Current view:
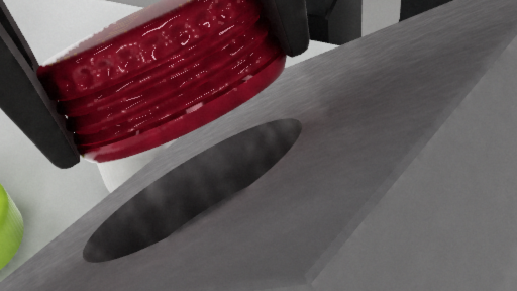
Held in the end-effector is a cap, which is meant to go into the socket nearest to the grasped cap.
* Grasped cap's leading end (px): (186, 110)
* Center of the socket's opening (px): (191, 185)
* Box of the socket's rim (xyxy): [83, 118, 301, 262]
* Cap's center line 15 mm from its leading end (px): (145, 28)
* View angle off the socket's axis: 77°
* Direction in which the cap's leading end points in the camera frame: [0.40, 0.85, 0.33]
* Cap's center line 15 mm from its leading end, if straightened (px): (138, 32)
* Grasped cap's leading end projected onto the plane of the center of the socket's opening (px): (220, 167)
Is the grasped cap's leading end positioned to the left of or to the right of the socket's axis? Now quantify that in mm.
Right, 6.0 mm
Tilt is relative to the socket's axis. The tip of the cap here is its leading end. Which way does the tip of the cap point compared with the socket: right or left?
Left
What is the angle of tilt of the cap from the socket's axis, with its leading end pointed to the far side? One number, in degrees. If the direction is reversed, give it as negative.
+3
